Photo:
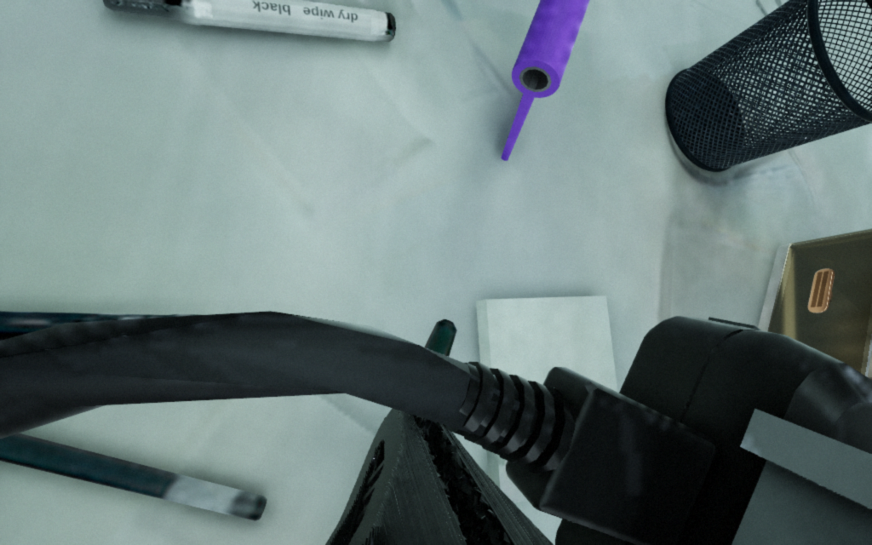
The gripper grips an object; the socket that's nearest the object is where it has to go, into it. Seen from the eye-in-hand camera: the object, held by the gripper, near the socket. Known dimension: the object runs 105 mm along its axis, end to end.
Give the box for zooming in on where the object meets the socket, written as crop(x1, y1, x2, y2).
crop(270, 10, 670, 410)
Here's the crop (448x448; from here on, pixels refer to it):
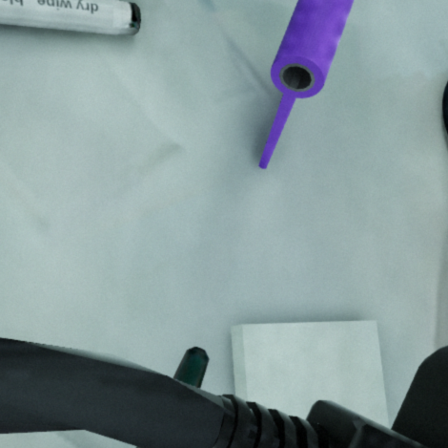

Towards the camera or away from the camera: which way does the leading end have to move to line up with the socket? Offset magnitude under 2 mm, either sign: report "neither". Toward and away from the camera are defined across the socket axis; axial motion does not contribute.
towards

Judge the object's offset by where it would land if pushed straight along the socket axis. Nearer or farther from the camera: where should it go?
nearer
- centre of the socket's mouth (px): (296, 78)
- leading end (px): (200, 349)
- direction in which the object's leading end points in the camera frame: [0.36, -0.88, 0.30]
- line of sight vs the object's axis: 78 degrees
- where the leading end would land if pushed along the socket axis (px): (296, 90)
